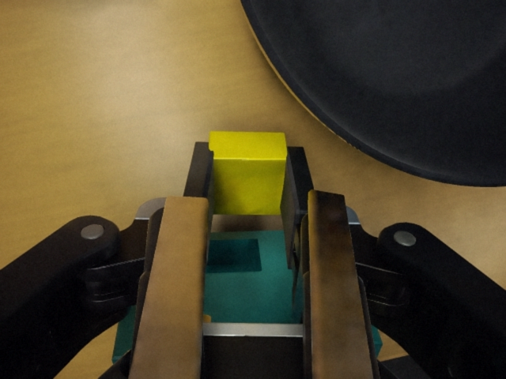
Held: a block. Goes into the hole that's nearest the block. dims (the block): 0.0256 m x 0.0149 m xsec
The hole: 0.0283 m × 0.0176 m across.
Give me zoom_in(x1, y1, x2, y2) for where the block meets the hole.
zoom_in(90, 70, 340, 320)
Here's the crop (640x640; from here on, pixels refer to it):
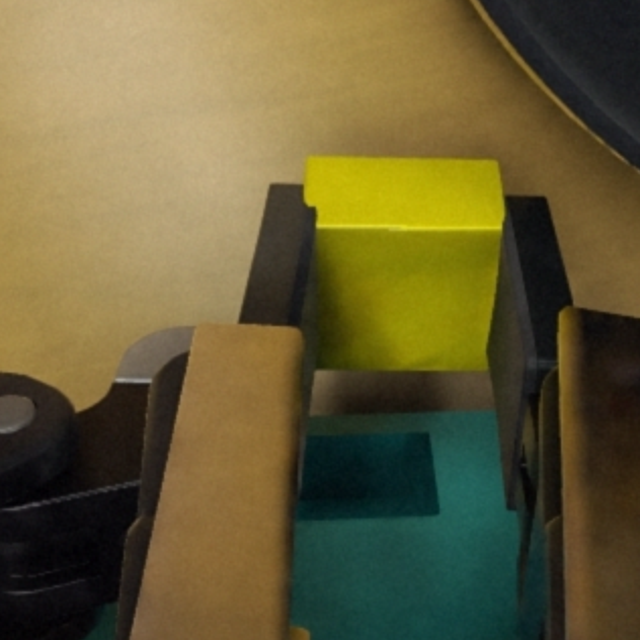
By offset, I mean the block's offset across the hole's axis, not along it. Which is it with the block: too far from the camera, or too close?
Too far from the camera, 3.0 mm.
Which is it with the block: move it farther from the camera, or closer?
Move it closer to the camera, 3.0 mm.
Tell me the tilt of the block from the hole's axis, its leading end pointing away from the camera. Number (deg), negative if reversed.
4
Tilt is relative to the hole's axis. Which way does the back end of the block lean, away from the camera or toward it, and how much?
Toward the camera, 4 degrees.
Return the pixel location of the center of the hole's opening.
(345, 475)
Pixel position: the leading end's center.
(396, 334)
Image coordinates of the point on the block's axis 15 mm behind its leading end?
(400, 255)
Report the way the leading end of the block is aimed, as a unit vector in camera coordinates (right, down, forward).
[-0.05, 0.72, 0.69]
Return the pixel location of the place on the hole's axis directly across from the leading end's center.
(345, 347)
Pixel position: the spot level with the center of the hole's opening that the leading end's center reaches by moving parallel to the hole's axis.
(391, 462)
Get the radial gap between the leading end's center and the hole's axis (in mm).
7.8
